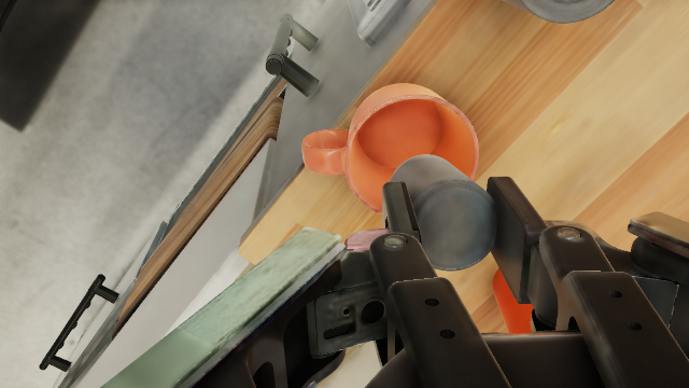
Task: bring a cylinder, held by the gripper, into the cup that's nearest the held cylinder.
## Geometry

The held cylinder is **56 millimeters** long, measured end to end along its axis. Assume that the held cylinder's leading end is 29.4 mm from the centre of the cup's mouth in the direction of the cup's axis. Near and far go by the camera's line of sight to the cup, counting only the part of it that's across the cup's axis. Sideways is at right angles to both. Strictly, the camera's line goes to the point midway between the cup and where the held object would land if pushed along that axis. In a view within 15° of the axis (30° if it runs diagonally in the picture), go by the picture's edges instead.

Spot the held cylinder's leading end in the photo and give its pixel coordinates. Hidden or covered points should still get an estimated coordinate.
(424, 190)
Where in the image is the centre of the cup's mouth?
(411, 160)
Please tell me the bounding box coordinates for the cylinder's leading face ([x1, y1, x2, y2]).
[388, 154, 461, 226]
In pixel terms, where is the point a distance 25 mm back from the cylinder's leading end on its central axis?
(436, 205)
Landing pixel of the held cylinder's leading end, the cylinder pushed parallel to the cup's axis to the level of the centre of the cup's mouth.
(412, 160)
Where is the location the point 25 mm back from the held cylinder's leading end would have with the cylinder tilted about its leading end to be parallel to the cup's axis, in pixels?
(438, 223)
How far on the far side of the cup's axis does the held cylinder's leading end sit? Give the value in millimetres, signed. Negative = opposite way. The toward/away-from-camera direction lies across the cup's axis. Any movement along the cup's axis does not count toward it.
-0.2
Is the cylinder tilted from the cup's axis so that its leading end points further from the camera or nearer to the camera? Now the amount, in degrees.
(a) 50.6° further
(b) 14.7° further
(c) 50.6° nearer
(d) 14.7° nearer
b
